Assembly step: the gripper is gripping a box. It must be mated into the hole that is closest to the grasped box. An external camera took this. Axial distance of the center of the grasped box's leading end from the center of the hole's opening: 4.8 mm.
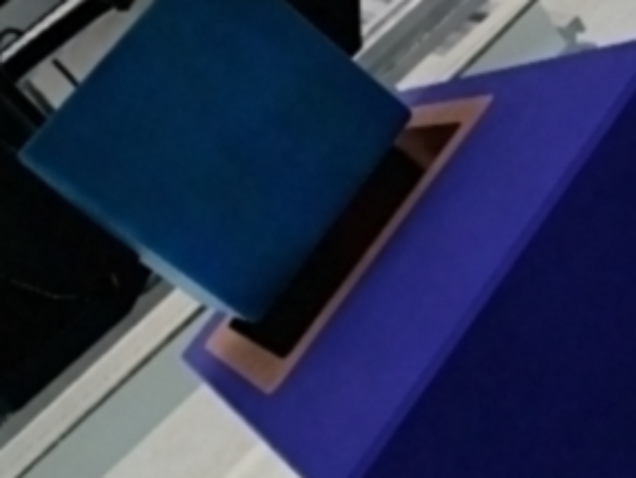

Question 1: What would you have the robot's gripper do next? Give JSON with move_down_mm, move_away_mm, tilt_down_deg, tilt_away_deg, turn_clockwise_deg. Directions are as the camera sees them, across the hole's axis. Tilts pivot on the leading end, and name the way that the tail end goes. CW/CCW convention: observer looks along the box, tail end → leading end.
{"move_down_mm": -0.9, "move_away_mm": 2.0, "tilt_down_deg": 0, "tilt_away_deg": 0, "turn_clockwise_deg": 2}
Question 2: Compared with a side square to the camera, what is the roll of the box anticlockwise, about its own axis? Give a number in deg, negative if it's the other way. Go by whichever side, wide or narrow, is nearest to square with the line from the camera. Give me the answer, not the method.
+9
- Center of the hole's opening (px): [337, 230]
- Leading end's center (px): [305, 215]
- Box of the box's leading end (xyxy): [204, 111, 419, 329]
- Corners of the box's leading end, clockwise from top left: [342, 128], [419, 111], [256, 329], [204, 307]
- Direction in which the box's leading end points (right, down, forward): [0.71, 0.62, 0.34]
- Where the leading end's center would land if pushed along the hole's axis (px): [335, 239]
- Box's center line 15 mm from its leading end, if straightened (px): [205, 137]
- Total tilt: 0°
